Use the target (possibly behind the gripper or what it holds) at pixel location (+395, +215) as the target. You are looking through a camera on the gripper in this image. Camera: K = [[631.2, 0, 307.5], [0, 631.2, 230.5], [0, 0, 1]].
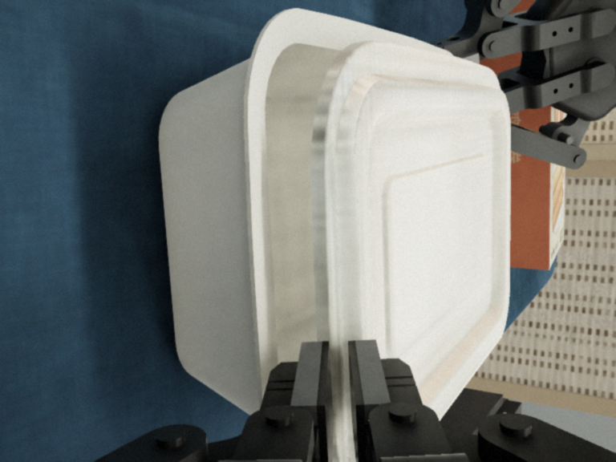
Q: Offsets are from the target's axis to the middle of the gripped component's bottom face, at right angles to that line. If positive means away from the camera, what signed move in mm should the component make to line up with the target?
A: -10.8 mm
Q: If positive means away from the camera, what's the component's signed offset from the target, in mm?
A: +10.8 mm
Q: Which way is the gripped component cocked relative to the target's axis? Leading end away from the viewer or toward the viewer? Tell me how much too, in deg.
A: away, 1°
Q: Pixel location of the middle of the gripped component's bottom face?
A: (437, 238)
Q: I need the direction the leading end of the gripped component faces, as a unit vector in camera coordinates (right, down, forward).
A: [-0.87, -0.05, 0.49]
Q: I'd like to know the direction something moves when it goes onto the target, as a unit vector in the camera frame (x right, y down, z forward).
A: [-0.87, -0.05, 0.48]
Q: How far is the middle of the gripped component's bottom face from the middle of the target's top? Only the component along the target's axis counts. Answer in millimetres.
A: 12.7 mm
